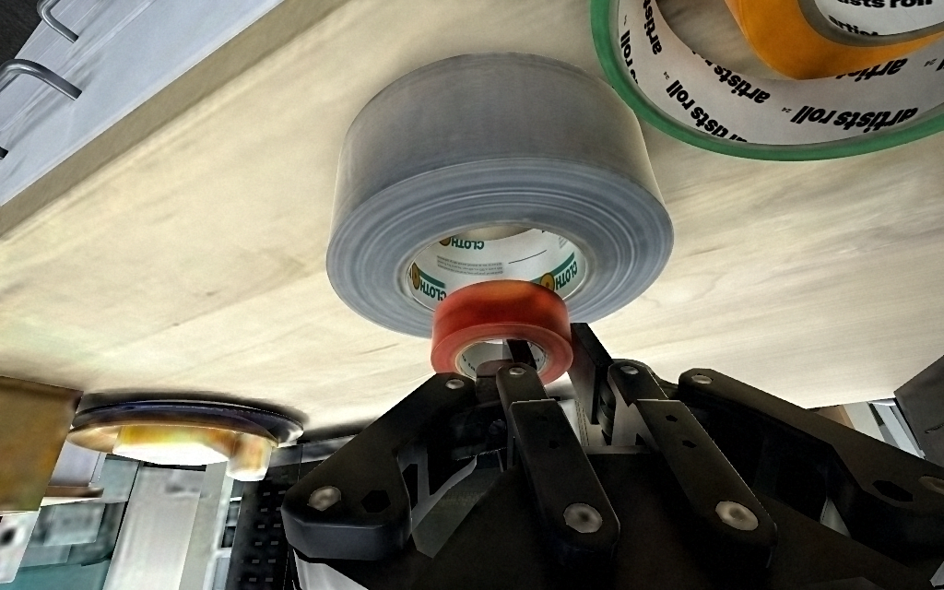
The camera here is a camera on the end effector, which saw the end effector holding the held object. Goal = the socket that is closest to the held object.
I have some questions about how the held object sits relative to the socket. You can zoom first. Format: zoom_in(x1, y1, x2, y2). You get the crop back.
zoom_in(330, 140, 630, 440)
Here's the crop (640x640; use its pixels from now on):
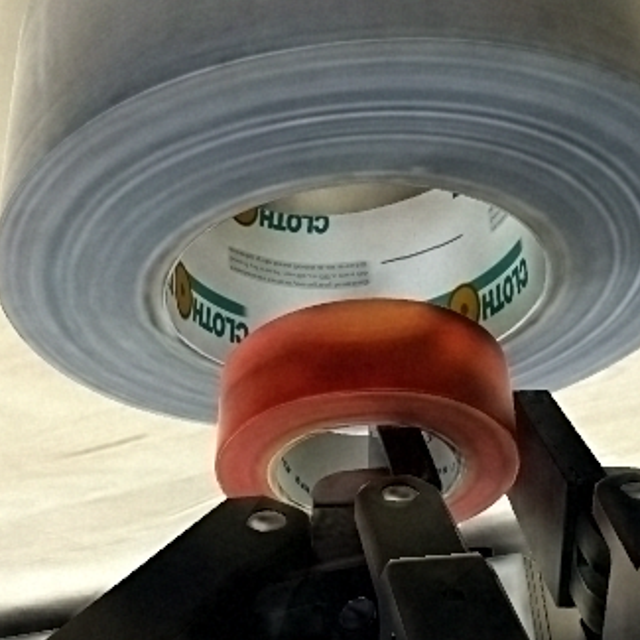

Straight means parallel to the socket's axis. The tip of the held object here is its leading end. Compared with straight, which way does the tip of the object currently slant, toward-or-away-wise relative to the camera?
Away from the camera

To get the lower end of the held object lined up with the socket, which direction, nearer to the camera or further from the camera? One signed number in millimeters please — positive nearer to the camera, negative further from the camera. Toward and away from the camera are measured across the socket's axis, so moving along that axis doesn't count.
0.9

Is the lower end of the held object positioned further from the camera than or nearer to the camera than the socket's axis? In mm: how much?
0.9 mm further

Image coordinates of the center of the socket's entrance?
(355, 301)

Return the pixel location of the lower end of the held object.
(363, 388)

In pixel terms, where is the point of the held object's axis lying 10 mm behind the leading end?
(366, 433)

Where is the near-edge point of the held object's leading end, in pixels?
(356, 295)

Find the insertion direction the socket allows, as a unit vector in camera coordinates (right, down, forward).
[-0.04, -0.88, 0.47]

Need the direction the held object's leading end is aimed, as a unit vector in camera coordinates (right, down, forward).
[-0.01, -0.78, 0.62]

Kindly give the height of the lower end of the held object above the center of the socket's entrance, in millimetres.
18.5

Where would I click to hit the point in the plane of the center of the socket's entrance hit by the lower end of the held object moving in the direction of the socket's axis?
(356, 303)

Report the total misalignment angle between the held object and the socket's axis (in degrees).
10.4
